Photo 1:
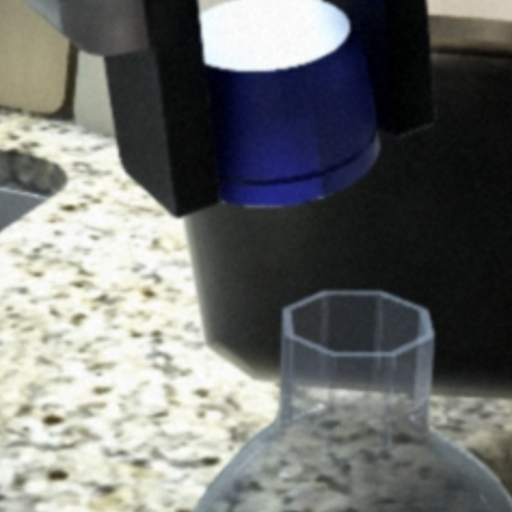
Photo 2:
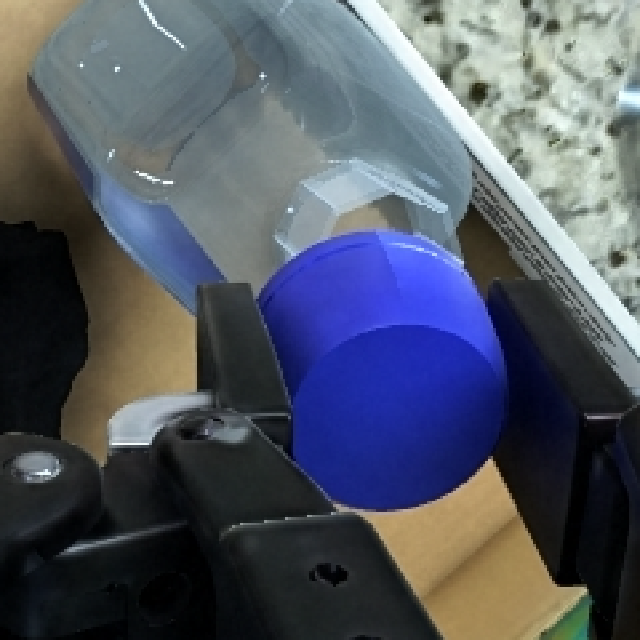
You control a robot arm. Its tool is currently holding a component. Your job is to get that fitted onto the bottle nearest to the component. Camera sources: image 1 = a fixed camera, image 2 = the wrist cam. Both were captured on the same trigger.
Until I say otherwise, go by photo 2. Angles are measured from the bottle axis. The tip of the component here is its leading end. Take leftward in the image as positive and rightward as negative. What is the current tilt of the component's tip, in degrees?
-9°

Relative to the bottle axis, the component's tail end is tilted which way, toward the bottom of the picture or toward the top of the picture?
Down

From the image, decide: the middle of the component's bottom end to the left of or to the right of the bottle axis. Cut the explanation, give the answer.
Left
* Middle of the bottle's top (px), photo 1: [357, 322]
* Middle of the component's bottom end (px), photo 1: [277, 157]
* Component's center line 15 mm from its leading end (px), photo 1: [269, 70]
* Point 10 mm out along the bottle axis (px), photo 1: [359, 266]
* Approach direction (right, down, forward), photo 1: [-0.05, 0.92, 0.38]
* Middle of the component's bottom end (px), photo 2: [362, 339]
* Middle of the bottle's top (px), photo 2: [385, 264]
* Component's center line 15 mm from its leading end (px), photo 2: [385, 393]
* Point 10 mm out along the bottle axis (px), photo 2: [410, 284]
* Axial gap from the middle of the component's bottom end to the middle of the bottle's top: 31.0 mm
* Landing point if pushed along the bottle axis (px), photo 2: [291, 268]
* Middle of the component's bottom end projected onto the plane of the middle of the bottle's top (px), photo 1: [273, 338]

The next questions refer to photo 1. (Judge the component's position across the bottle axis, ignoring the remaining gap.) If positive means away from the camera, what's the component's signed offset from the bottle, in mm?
-7.0 mm

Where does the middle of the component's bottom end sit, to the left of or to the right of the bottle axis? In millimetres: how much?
13.5 mm left

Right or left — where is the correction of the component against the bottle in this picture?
Right
